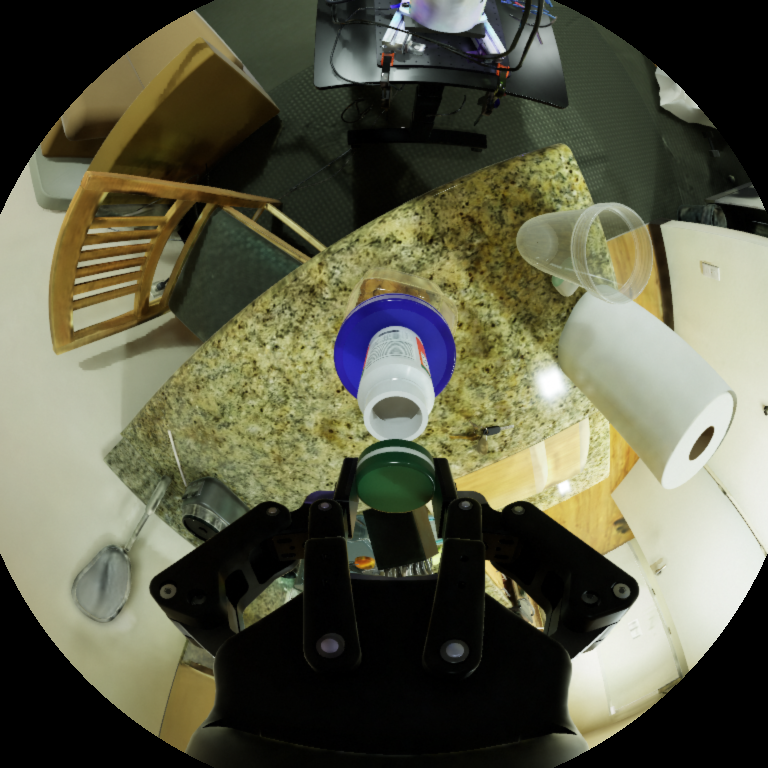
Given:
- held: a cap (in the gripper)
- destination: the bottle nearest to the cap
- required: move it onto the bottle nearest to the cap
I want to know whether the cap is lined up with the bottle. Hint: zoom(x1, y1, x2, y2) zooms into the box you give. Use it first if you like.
zoom(320, 380, 500, 560)
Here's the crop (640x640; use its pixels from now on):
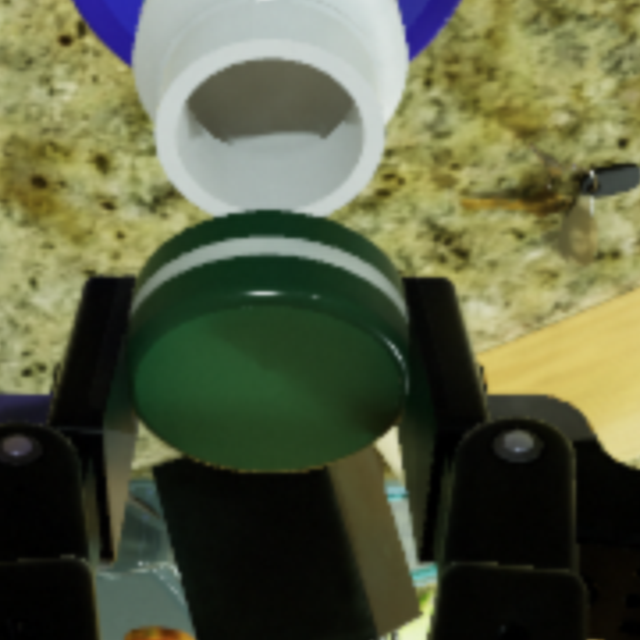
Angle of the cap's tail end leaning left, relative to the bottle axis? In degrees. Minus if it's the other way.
0.6
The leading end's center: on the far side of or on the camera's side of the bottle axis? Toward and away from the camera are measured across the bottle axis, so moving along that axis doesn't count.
Far side
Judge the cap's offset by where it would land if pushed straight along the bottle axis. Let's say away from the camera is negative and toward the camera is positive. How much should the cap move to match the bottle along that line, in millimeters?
+5.2 mm
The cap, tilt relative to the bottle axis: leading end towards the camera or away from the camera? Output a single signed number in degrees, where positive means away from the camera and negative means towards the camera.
-1.5
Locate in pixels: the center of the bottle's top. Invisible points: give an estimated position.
(270, 139)
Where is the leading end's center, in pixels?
(269, 312)
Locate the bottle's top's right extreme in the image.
(385, 138)
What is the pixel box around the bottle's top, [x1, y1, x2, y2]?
[155, 39, 385, 227]
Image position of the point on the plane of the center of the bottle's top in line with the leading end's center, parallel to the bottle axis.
(270, 164)
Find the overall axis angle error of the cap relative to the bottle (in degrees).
1.7°
